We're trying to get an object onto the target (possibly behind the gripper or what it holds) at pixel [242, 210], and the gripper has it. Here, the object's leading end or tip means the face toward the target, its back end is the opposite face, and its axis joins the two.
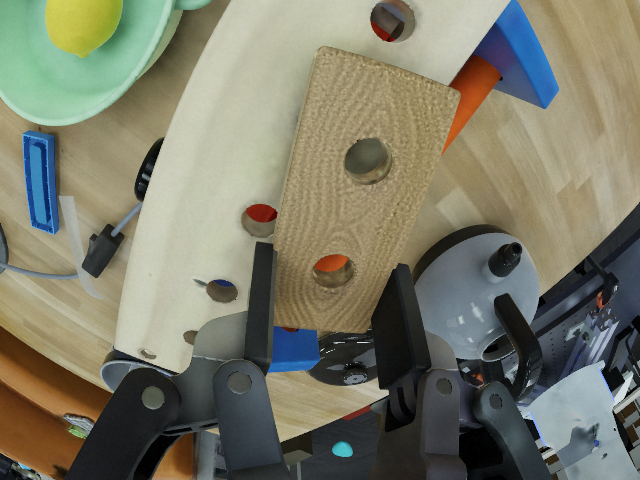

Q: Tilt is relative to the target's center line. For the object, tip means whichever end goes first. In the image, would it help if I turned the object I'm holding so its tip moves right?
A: Yes
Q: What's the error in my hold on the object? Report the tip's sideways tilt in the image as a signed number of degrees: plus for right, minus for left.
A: -1.6°
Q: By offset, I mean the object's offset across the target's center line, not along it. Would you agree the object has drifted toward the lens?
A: Yes
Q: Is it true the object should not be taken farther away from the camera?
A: No
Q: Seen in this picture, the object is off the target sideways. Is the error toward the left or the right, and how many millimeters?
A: Toward the right, 33.9 mm
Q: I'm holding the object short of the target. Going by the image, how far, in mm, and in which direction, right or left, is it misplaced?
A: 33.9 mm, right
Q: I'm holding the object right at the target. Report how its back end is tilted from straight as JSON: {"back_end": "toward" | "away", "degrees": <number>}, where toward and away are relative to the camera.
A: {"back_end": "toward", "degrees": 4.7}
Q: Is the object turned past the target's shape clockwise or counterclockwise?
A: counterclockwise
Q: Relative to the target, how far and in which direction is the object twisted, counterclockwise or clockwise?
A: It's twisted 17.8° counterclockwise.
